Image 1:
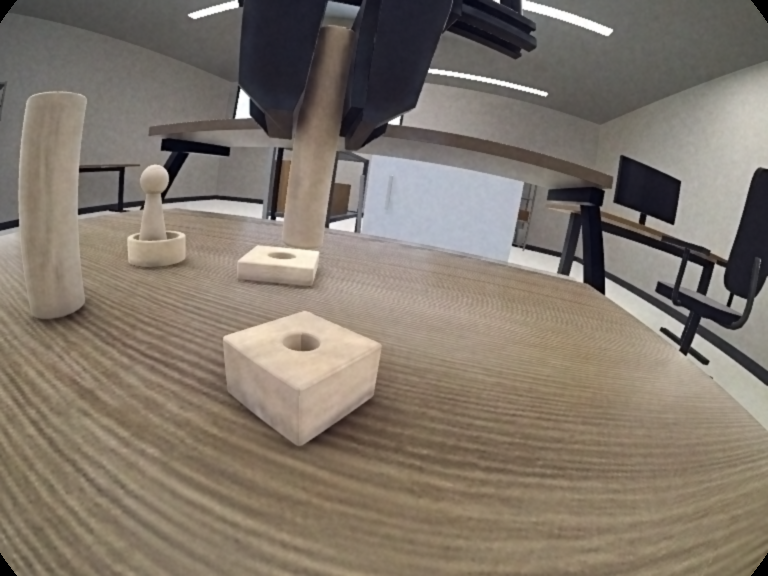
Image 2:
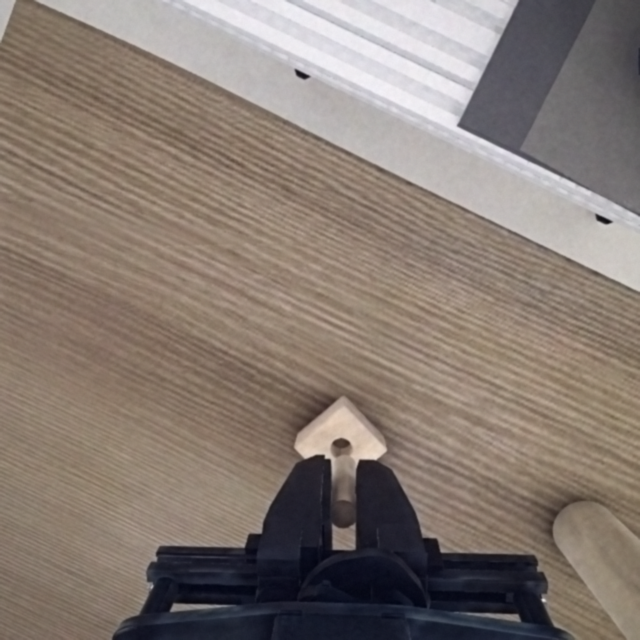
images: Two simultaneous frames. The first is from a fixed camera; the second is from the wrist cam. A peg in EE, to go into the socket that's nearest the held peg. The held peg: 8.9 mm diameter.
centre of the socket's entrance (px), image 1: (301, 340)
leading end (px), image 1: (301, 243)
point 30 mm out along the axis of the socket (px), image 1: (310, 220)
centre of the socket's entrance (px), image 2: (341, 449)
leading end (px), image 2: (344, 465)
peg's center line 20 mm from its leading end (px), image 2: (344, 483)
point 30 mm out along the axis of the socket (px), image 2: (340, 478)
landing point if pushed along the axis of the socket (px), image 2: (344, 442)
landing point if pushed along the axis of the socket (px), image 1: (295, 346)
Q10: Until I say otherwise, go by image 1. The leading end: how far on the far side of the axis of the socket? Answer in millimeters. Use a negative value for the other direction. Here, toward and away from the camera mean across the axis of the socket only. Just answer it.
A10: -3.1
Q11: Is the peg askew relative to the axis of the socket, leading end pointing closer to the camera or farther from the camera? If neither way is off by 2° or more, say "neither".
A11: farther
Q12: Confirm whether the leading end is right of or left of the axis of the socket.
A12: left
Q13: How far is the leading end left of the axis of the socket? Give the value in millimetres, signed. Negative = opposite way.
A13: 1.4
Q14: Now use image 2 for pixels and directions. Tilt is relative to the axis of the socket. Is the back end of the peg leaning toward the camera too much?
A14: Yes
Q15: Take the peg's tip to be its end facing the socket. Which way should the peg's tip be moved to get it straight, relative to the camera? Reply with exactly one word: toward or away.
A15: toward
